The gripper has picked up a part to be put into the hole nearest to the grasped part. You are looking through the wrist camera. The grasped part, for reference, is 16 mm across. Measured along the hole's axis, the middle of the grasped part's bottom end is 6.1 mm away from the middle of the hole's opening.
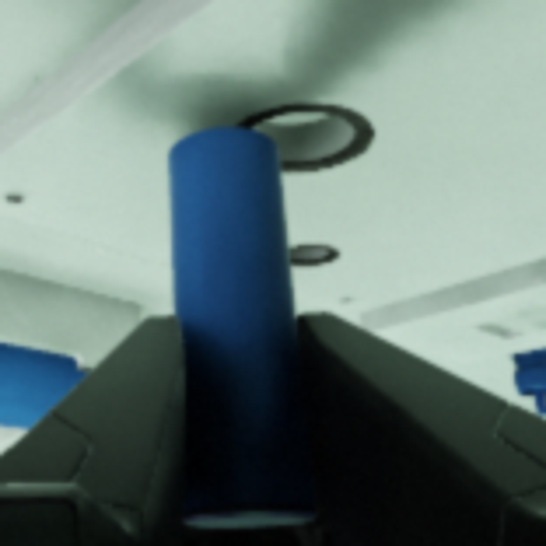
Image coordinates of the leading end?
[223, 152]
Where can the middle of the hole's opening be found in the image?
[299, 140]
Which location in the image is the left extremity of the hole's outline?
[243, 144]
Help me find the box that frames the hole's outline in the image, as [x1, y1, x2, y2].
[243, 112, 356, 166]
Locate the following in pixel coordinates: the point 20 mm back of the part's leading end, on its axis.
[232, 284]
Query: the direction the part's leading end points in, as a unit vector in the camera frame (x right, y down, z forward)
[-0.02, -0.89, 0.45]
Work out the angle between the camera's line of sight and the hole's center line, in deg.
61
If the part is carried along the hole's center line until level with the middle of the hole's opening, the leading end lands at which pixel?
[221, 115]
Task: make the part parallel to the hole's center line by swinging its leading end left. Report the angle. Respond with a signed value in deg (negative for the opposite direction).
-2
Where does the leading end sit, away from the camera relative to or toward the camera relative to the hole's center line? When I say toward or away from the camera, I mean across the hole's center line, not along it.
Toward
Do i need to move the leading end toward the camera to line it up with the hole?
No
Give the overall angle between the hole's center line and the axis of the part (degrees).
2
